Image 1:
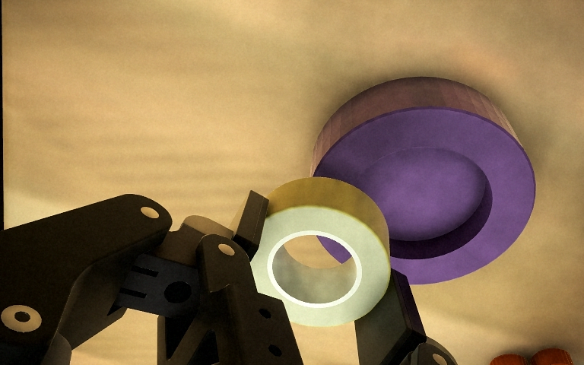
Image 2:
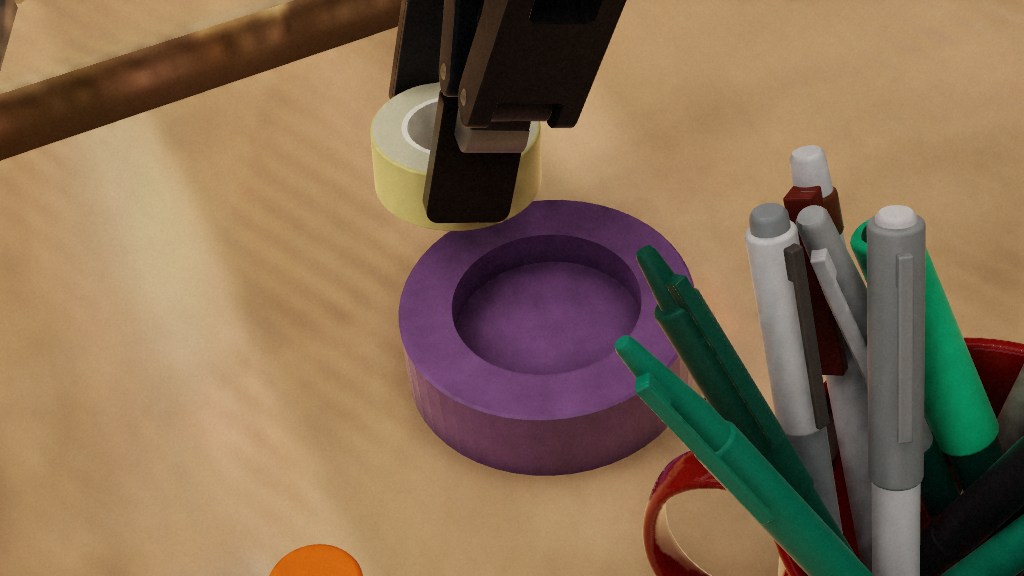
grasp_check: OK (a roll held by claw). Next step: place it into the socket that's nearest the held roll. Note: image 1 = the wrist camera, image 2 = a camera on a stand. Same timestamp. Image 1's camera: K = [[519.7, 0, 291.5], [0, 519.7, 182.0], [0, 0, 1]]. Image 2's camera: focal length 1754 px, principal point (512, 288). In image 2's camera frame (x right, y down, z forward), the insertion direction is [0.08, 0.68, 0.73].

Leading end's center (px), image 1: (319, 237)
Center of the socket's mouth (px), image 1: (418, 207)
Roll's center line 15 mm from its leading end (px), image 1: (315, 264)
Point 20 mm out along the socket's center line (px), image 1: (425, 244)
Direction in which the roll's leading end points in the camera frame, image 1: [0.14, -0.46, 0.88]
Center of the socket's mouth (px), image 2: (546, 302)
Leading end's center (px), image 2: (458, 181)
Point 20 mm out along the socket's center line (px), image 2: (541, 250)
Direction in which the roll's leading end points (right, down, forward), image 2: [0.02, 0.77, 0.64]
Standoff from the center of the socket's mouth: 20.9 mm
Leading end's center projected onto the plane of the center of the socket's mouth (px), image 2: (465, 235)
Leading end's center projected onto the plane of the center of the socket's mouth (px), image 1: (321, 199)

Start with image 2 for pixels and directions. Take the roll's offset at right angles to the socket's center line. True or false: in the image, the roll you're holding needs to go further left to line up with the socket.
False

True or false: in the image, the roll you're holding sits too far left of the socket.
True

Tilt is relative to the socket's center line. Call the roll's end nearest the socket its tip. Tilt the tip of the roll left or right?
Right

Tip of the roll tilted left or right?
Left

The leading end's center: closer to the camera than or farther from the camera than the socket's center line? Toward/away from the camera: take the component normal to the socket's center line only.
Farther

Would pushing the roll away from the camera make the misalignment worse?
Yes

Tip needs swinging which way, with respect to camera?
Away from the camera.

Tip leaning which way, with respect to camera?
Toward the camera.

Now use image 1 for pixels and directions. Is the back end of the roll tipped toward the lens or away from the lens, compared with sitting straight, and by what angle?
Toward the lens, 7°

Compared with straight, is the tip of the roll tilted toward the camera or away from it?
The tip is tilted 7° away from the camera.
